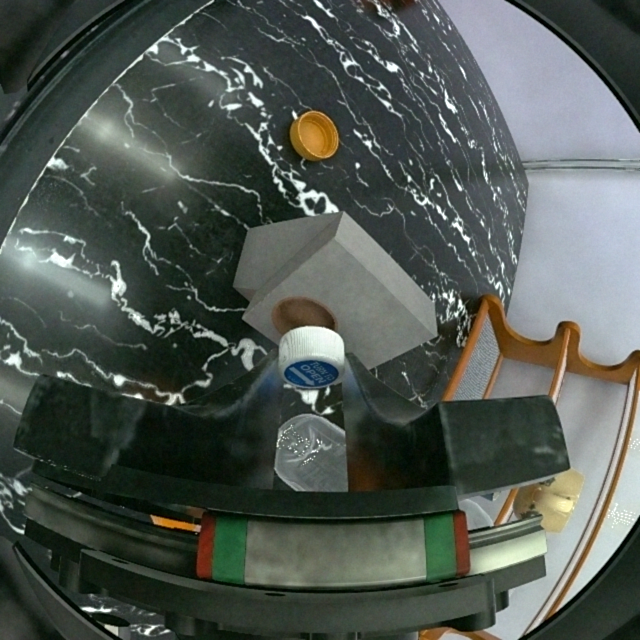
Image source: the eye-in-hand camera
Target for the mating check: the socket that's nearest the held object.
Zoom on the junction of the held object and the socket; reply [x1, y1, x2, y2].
[270, 240, 430, 400]
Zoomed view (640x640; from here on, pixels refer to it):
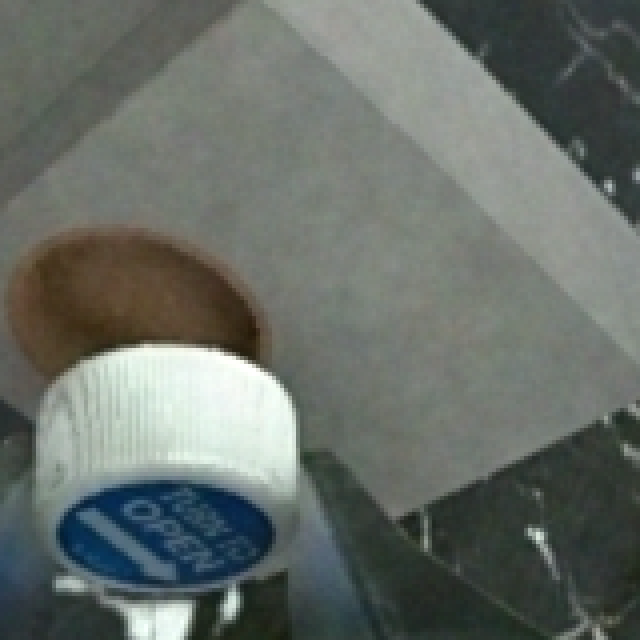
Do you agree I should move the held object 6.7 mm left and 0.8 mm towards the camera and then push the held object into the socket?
No. Tilt the held object's back end 13 deg left and 4 deg towards the camera, pivoting on its leading end. Then make that move, and slide it straight in.
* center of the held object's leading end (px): (166, 422)
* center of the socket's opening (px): (136, 332)
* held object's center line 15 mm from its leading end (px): (165, 532)
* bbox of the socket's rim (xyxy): [17, 235, 261, 417]
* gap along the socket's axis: 11.8 mm
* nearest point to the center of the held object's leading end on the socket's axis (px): (113, 401)
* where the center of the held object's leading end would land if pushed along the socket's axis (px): (186, 352)
